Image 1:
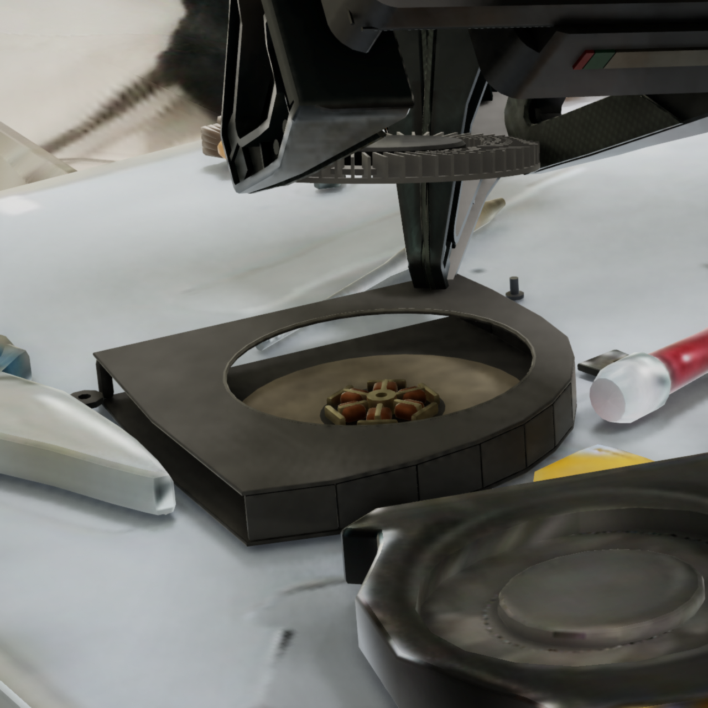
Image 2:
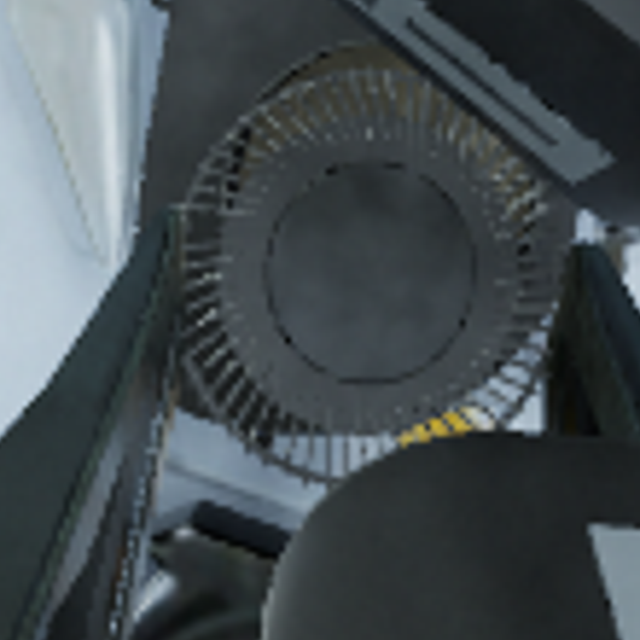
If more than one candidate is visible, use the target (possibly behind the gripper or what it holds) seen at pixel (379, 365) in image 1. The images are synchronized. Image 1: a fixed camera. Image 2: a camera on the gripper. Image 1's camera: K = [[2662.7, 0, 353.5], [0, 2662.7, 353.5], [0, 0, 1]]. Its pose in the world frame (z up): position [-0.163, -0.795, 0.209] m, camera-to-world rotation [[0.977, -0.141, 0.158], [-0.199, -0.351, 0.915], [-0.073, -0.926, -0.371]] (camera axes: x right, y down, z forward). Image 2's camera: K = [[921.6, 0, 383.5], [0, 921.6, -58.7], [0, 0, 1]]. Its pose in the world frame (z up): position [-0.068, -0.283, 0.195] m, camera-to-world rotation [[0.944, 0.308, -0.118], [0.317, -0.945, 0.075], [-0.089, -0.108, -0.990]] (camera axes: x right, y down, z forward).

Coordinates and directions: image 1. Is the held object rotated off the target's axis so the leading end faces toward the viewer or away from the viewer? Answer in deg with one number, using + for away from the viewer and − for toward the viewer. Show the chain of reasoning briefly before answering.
If it were straight, the held object would be seen about 72° from end-on
It's seen about 85° from end-on
Its rear end leans 85 - 72 = 13° away from the viewer, so its leading end points toward the viewer
So: -13
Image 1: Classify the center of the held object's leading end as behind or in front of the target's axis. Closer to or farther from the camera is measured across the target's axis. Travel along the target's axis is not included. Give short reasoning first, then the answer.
Leading end at [384, 168], target at [379, 365]
Gap along the axis ≈ 40.9 mm
Pushed straight in, it lands at [399, 366]
Its miss has a component of 3.1 px toward the viewer
Scale that way ≈ 1.91 px/mm
Offset = 3.1 / 1.91 = 1.6 mm
So: in front
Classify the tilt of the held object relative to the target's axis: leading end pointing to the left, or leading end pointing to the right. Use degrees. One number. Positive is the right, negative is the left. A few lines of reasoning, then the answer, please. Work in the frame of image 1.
Leading end at [384, 168]
10 mm back along its center line: [384, 116]
If it were straight, that would be at [381, 118]
The difference has a component of 3.2 px to the right
At about 5.27 px/mm, that's 3.2 / 5.27 = 0.6 mm
Its rear end leans asin(0.6 / 10) = 3° that way, so its leading end points to the left
So: -3
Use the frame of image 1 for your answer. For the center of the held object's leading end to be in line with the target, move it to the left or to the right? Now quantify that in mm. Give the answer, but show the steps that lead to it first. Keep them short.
Leading end at [384, 168], target at [379, 365]
Gap along the axis ≈ 40.9 mm
Pushed straight in, it lands at [399, 366]
Its miss has a component of 19.6 px to the right
Scale that way ≈ 5.08 px/mm
Offset = 19.6 / 5.08 = 3.9 mm
So: left, 3.9 mm
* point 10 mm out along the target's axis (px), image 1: [375, 318]
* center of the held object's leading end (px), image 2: [369, 267]
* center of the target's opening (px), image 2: [378, 198]
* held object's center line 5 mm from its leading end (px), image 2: [371, 269]
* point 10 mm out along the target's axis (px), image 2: [373, 207]
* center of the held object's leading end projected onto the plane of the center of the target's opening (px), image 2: [391, 216]
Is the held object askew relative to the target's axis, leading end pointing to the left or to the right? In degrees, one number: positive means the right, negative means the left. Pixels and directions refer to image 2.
-9
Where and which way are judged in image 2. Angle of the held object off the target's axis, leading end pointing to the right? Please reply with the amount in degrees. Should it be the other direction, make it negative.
-9
